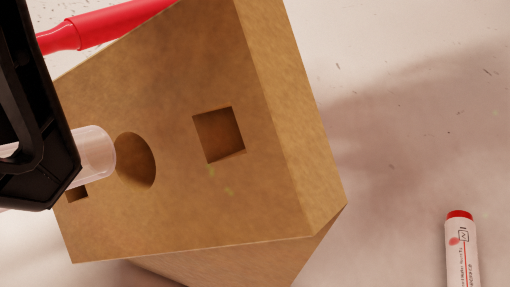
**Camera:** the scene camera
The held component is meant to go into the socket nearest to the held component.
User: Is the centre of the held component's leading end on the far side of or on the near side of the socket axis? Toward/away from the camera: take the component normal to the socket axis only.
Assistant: Near side

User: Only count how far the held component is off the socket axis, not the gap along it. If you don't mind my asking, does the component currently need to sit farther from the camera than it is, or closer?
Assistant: farther

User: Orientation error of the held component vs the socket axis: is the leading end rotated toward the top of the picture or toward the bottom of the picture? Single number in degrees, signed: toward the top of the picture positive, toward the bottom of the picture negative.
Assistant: 0

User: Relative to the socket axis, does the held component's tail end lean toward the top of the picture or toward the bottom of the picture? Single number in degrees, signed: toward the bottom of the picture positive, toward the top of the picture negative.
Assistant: 0

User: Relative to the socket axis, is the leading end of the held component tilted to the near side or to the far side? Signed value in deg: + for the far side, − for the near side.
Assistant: 0

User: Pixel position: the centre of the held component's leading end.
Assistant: (98, 151)

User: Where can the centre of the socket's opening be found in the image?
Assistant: (133, 162)

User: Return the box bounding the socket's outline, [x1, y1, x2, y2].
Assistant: [112, 131, 155, 192]

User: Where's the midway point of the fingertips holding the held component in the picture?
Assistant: (35, 177)

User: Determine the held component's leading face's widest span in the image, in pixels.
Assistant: 54

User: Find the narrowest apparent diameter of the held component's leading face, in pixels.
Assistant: 32

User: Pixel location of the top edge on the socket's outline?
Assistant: (123, 132)

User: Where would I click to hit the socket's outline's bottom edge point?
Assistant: (142, 191)

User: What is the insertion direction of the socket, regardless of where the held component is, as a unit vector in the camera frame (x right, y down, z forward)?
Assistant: [0.53, -0.22, 0.82]

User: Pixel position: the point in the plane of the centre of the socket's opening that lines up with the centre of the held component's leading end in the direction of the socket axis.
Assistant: (131, 142)

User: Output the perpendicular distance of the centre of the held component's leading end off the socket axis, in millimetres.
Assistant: 6.5
